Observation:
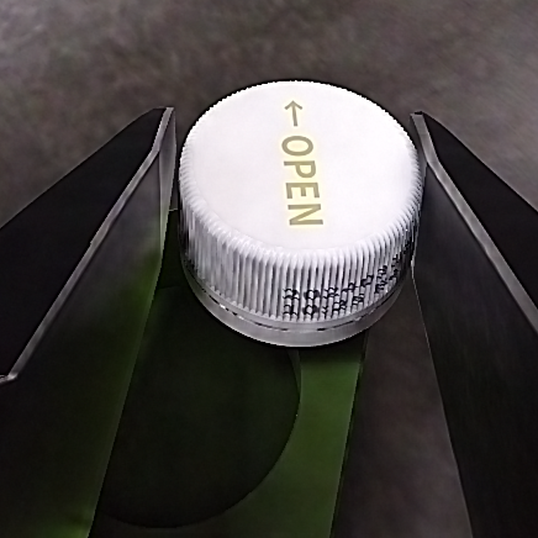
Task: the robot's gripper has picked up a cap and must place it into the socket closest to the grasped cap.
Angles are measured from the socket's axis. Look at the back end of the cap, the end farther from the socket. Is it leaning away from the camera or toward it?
Away
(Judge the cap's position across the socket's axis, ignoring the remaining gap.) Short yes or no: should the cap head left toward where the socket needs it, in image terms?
Yes
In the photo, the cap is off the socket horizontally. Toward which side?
The right side
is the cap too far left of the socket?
no
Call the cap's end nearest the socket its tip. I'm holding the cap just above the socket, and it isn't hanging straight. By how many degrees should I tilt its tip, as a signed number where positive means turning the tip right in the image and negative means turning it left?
3°
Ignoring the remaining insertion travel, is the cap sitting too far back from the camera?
Yes.
